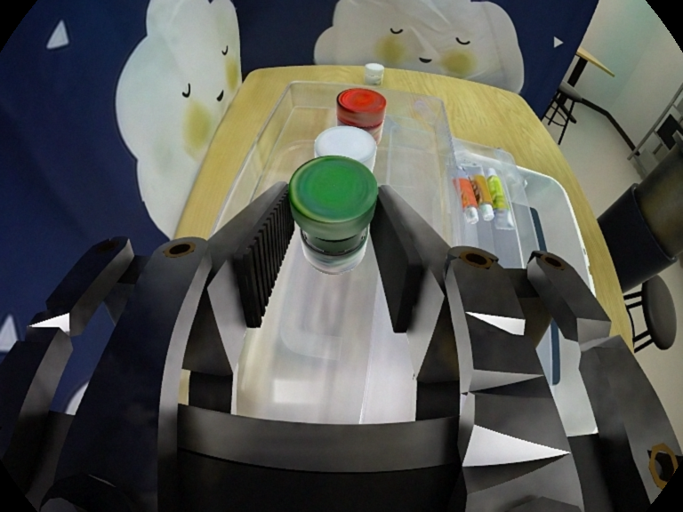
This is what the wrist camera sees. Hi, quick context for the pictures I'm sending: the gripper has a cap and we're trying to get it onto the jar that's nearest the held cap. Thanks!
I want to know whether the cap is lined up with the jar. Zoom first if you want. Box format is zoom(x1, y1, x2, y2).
zoom(270, 140, 420, 290)
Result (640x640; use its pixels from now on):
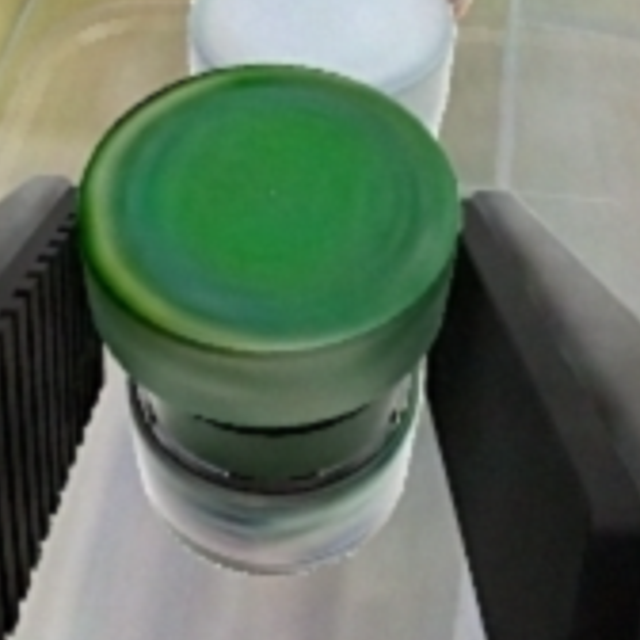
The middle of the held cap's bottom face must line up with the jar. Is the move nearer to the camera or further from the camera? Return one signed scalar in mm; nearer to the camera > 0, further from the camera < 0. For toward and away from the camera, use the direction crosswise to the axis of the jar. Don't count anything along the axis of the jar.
-3
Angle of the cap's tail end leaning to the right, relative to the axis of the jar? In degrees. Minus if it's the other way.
1
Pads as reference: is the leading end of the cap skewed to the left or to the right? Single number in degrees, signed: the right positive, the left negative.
0
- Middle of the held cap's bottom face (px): (268, 273)
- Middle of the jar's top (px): (273, 318)
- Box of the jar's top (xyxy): [137, 214, 409, 436]
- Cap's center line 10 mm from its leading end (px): (269, 203)
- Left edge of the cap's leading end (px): (88, 274)
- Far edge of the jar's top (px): (273, 213)
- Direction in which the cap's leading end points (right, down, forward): [-0.03, 0.44, 0.90]
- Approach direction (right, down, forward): [-0.02, 0.45, 0.89]
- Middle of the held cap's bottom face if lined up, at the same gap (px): (273, 250)
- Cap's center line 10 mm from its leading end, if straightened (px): (267, 203)
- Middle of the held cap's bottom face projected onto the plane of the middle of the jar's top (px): (268, 339)
